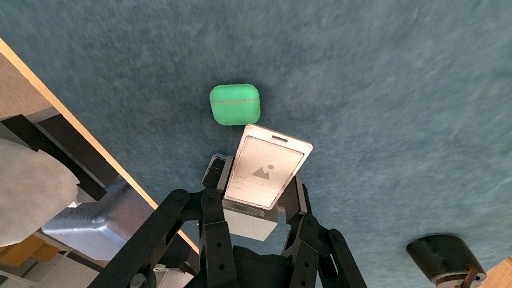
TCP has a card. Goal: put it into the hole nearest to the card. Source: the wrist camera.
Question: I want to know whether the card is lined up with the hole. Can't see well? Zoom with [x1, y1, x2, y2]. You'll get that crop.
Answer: [160, 100, 320, 260]
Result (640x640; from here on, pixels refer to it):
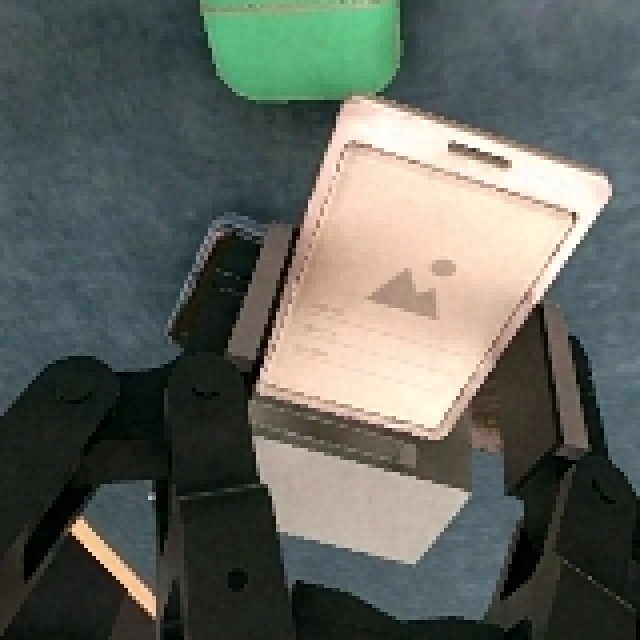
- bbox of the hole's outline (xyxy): [210, 393, 402, 461]
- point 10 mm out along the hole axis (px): (317, 408)
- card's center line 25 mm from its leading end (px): (375, 354)
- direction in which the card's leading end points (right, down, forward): [-0.31, 0.77, 0.56]
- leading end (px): (346, 410)
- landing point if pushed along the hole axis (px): (329, 445)

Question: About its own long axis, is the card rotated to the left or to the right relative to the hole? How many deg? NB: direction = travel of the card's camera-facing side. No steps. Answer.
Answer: right, 0.6°
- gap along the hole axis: 18 mm
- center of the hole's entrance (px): (309, 427)

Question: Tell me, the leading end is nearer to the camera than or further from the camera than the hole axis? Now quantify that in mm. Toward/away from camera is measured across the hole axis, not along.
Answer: nearer, 2 mm
